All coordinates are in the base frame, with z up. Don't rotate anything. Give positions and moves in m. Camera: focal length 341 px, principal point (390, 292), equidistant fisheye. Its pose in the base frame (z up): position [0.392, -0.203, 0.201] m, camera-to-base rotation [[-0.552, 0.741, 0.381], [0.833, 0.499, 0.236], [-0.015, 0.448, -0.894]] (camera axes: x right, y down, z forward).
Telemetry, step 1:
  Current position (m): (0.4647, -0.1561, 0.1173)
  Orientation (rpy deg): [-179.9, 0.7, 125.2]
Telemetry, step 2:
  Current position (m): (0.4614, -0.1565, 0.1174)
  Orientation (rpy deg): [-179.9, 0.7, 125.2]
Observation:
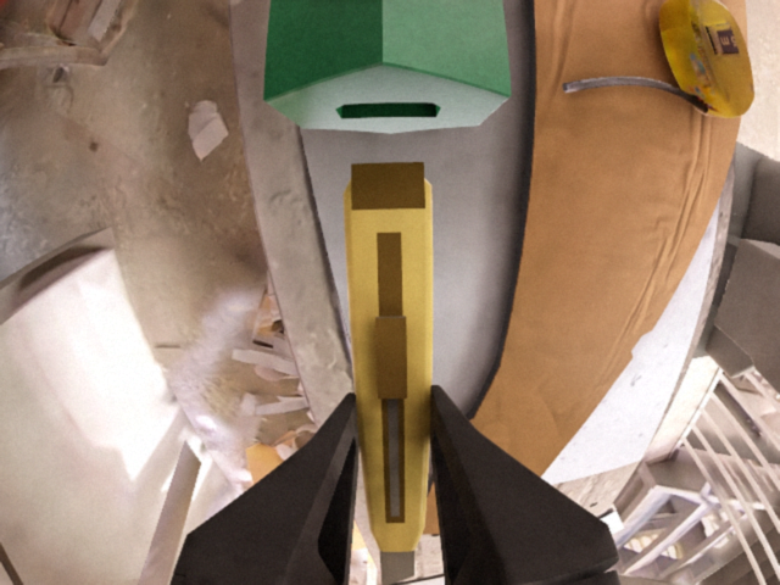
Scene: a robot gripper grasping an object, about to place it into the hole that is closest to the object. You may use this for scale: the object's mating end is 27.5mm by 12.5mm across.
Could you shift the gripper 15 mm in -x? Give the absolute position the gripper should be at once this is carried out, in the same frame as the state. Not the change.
(0.4464, -0.1565, 0.1174)
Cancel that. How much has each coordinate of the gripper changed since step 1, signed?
(-0.0033, -0.0004, 0.0001)
